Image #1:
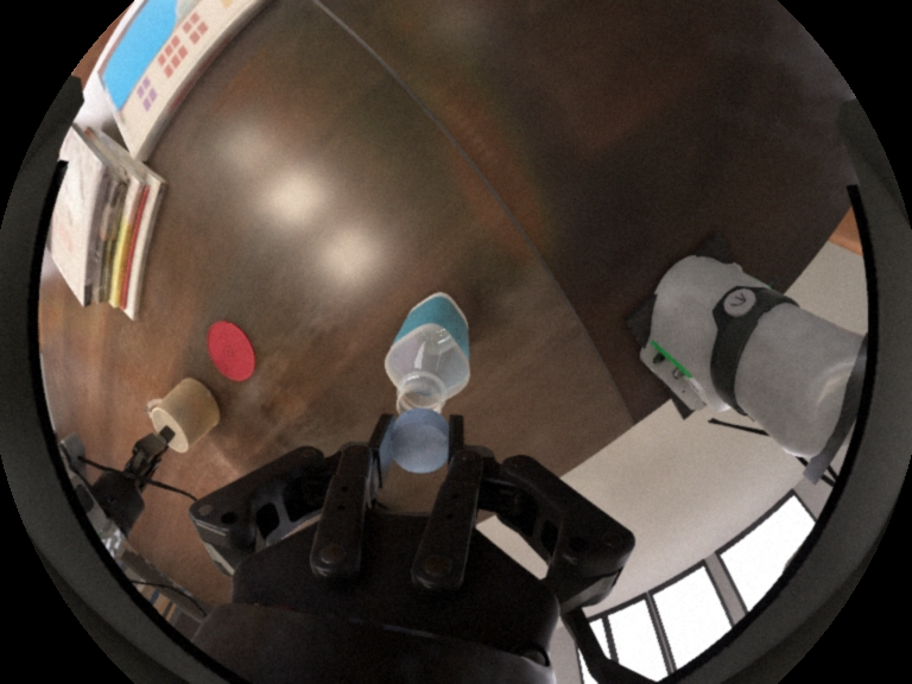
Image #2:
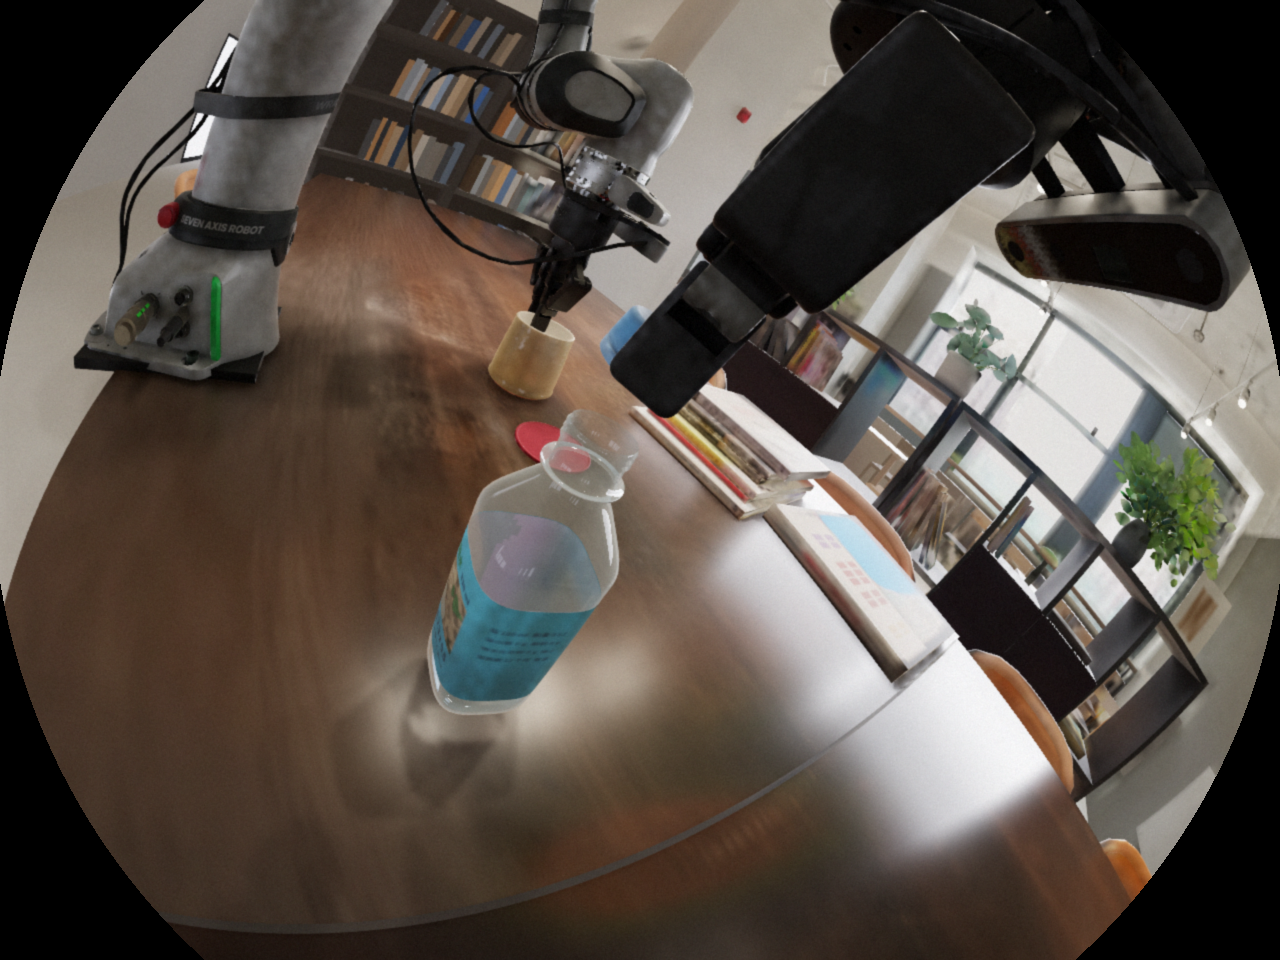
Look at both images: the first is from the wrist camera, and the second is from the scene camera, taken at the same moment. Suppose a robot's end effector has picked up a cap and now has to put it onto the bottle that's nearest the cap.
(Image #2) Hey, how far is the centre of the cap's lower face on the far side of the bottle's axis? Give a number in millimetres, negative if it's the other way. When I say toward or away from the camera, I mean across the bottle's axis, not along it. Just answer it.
-5

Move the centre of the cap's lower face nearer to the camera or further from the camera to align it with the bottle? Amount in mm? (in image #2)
Further, 5 mm

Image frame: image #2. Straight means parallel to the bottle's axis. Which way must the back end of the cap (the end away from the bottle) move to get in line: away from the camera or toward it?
Away from the camera

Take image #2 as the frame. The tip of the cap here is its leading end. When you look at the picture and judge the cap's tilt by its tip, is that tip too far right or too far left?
The tip is too far left.

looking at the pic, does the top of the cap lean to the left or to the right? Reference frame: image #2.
right
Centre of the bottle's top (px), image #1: [418, 408]
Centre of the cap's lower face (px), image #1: [421, 434]
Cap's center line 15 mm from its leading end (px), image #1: [419, 448]
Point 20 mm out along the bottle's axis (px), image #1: [414, 429]
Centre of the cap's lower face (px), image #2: [639, 375]
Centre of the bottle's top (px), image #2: [604, 432]
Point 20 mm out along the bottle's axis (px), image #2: [633, 381]
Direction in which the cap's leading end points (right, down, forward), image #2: [-0.65, 0.62, 0.44]
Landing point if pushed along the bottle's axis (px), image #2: [602, 438]
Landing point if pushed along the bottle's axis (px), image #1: [426, 408]

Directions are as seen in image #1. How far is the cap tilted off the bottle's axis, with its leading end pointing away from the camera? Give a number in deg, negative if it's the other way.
12

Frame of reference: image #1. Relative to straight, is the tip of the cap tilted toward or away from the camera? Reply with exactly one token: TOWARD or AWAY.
AWAY
